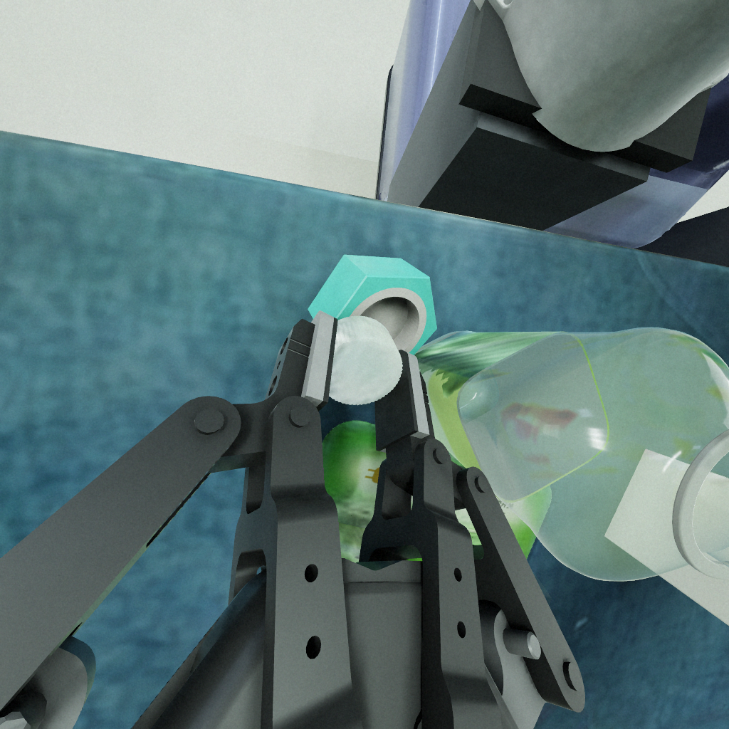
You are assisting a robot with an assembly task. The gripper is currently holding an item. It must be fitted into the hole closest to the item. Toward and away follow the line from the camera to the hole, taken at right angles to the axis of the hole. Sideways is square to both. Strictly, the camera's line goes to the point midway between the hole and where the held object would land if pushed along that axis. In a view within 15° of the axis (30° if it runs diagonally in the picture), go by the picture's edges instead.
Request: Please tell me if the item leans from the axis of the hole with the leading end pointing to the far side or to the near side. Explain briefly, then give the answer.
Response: Leading end at (355, 350)
10 mm back along its center line: (358, 363)
If it were straight, that would be at (364, 364)
The difference has a component of 3.4 px to the near side
At about 1.78 px/mm, that's 3.4 / 1.78 = 1.9 mm
Its rear end leans asin(1.9 / 10) = 11° that way, so its leading end points to the far side
Answer: far side
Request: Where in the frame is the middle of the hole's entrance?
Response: (386, 332)
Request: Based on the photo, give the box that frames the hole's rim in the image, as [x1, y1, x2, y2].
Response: [350, 296, 419, 363]
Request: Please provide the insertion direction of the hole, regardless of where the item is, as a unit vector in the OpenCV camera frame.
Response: [-0.39, -0.60, 0.70]
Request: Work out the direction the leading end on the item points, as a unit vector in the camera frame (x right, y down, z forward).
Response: [-0.17, -0.58, 0.80]
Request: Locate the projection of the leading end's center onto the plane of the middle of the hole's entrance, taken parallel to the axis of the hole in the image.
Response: (350, 343)
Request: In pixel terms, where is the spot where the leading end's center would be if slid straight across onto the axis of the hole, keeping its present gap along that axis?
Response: (391, 338)
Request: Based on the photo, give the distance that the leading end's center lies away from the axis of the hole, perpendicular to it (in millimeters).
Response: 17.2 mm
